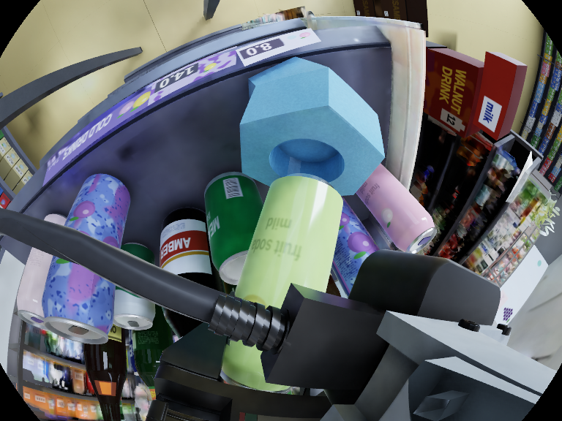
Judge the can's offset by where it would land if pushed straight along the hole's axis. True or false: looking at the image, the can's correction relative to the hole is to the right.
False
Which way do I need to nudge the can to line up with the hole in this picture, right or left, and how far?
Left, 3.2 mm
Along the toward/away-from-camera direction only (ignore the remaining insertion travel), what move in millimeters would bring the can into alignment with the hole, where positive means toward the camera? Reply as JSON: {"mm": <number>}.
{"mm": 10.7}
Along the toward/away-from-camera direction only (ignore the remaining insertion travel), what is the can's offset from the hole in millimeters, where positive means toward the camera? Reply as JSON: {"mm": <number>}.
{"mm": -10.7}
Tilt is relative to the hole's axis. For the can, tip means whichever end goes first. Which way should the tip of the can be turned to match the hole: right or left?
Left
